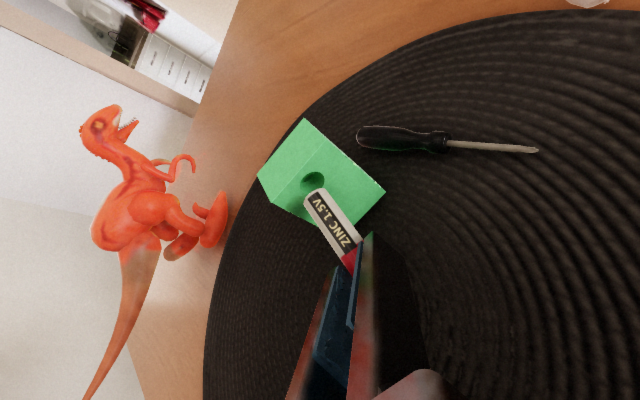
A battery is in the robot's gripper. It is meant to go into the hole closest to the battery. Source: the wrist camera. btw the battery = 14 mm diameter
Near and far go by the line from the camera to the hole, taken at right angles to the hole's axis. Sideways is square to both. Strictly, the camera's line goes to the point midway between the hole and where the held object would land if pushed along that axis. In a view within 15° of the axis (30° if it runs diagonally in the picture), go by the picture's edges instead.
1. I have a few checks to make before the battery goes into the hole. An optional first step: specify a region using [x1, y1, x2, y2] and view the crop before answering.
[240, 160, 360, 280]
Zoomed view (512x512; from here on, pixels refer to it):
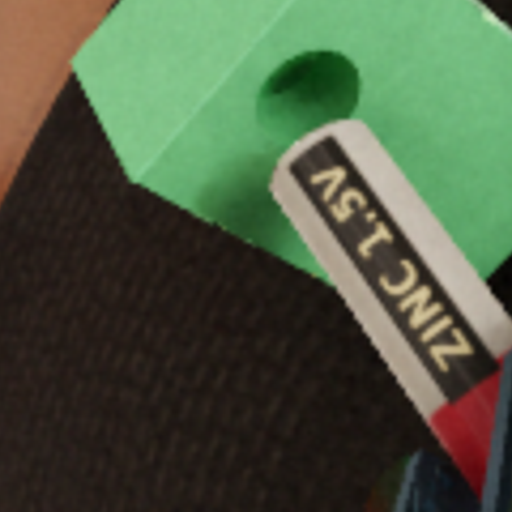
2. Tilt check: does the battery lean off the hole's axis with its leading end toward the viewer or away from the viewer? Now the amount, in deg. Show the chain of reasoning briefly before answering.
Leading end at [316, 154]
30 mm back along its center line: [454, 349]
If it were straight, that would be at [432, 314]
The difference has a component of 54.5 px away from the viewer
At about 5.53 px/mm, that's 54.5 / 5.53 = 9.9 mm
Its tail end leans asin(9.9 / 30) = 19° that way, so its leading end points toward the viewer
Answer: Toward, 19°
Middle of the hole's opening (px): [308, 99]
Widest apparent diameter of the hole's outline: 115 px
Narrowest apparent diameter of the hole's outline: 86 px
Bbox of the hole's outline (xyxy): [255, 49, 360, 147]
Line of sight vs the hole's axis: 41°
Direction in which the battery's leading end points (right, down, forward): [-0.52, -0.73, 0.44]
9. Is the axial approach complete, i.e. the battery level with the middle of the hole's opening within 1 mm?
No
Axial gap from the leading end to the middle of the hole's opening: 10.2 mm
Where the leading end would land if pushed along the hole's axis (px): [283, 109]
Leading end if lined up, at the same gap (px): [342, 143]
